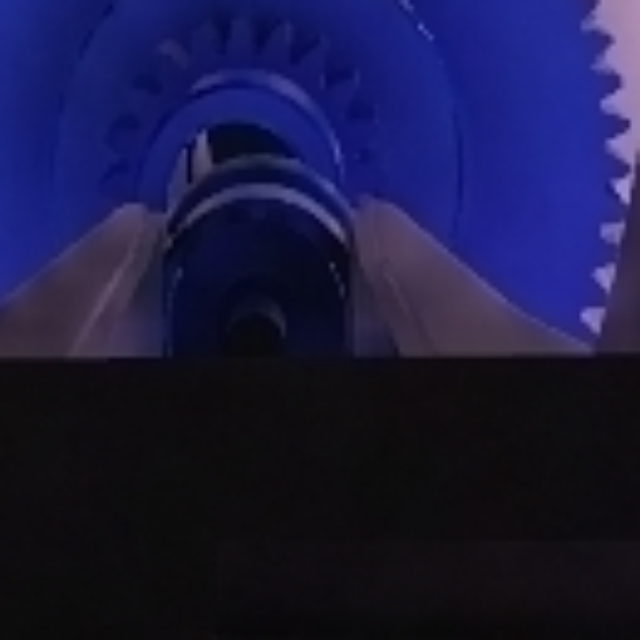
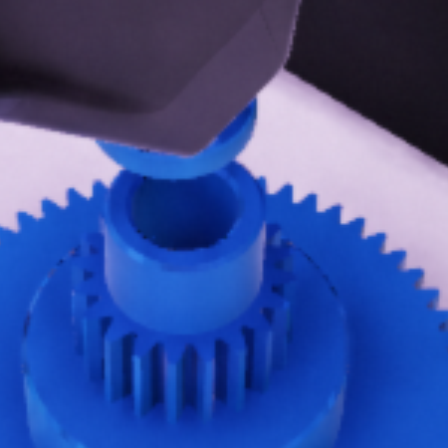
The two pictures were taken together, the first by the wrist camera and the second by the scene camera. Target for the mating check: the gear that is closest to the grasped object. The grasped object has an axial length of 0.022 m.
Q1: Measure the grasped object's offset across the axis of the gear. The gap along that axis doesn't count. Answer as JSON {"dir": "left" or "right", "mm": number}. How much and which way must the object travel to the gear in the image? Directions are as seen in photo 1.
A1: {"dir": "left", "mm": 2.2}
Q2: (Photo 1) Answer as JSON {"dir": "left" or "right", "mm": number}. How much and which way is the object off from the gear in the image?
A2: {"dir": "right", "mm": 2.2}
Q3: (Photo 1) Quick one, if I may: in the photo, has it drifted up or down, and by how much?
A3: Down, 2.5 mm
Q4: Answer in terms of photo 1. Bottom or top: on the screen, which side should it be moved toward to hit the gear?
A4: top
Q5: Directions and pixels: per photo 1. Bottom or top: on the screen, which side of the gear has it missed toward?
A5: bottom
